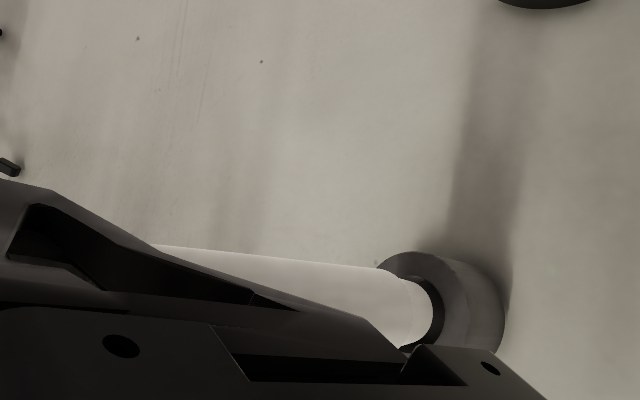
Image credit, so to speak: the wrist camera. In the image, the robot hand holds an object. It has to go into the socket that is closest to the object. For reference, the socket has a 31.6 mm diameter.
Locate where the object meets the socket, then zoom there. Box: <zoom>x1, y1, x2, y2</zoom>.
<zoom>300, 210, 480, 390</zoom>
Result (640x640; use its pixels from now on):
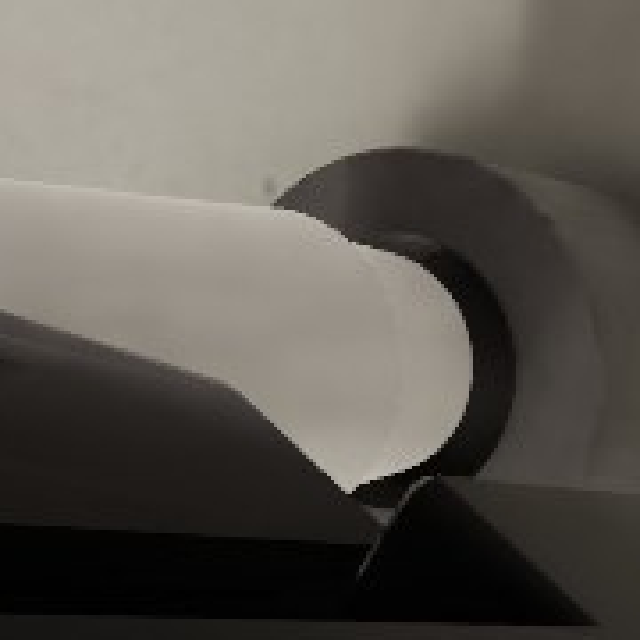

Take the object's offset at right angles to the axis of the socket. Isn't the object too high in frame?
Yes

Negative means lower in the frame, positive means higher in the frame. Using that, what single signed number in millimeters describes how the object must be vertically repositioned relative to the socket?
-0.8 mm

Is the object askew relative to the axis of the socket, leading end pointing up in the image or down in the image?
Up

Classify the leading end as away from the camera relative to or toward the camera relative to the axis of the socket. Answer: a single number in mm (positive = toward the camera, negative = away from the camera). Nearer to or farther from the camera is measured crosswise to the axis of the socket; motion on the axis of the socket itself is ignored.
5.8
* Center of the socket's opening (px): [390, 369]
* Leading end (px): [377, 361]
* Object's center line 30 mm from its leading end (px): [229, 363]
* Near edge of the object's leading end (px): [477, 371]
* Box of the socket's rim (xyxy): [274, 233, 515, 509]
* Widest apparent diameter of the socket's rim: 277 px
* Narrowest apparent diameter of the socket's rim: 240 px
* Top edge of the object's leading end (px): [382, 251]
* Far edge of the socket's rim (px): [274, 358]
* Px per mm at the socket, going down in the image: 8.7
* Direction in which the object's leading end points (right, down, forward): [0.60, 0.13, 0.79]
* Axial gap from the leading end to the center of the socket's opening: 13.5 mm
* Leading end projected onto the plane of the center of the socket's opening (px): [435, 367]
